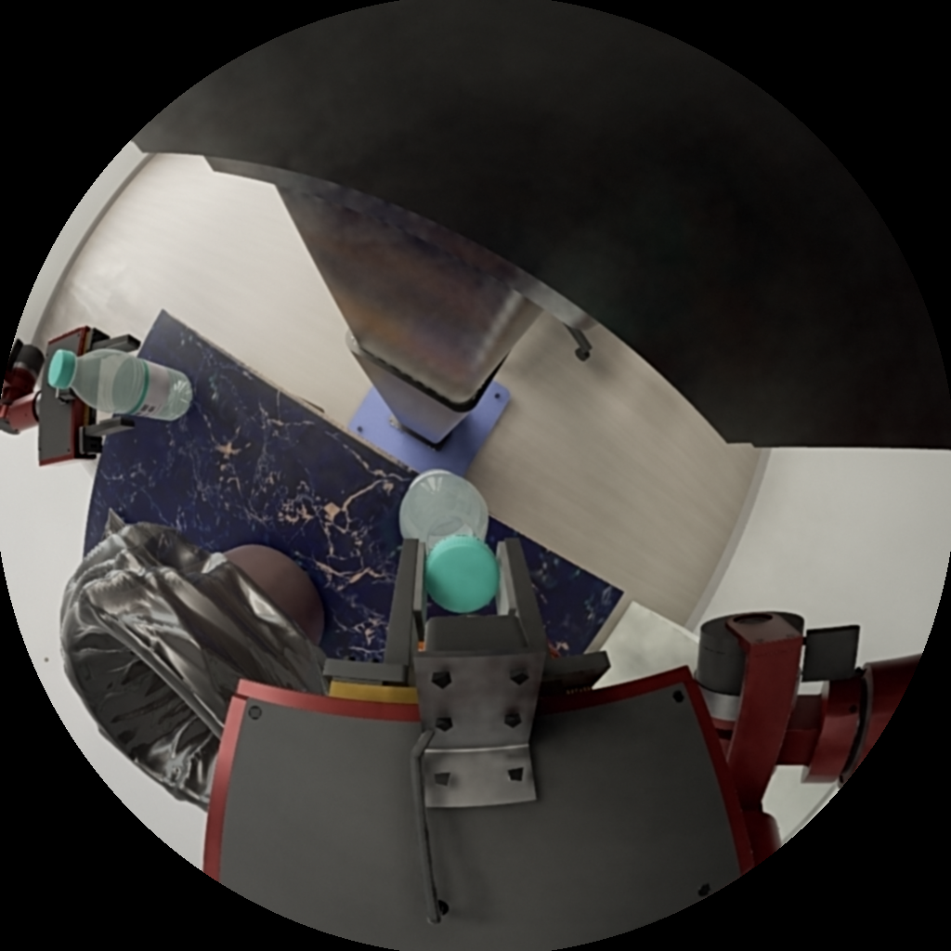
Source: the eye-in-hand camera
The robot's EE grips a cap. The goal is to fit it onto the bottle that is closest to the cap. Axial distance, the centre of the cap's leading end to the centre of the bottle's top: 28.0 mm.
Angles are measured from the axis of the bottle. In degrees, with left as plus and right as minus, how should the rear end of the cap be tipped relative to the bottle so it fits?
-3°
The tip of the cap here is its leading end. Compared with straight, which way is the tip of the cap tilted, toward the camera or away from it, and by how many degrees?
Away from the camera, 5°
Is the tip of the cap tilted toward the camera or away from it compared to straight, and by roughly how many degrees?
Away from the camera, 5°
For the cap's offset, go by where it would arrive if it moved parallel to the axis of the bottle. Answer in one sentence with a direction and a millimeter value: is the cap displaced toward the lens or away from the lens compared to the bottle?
It is displaced 7.9 mm away from the lens.
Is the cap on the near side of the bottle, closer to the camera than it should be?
No
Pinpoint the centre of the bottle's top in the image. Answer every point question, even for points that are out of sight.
[450, 539]
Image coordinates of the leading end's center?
[461, 568]
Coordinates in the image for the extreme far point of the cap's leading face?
[472, 599]
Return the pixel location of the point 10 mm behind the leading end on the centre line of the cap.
[462, 574]
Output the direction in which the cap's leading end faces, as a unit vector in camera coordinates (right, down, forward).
[-0.09, 0.01, 1.00]
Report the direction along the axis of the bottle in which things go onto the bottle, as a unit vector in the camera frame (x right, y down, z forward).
[-0.16, -0.05, 0.99]
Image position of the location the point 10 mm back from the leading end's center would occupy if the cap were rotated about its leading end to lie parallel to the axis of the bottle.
[463, 576]
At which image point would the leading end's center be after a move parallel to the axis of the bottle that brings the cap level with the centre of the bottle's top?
[455, 552]
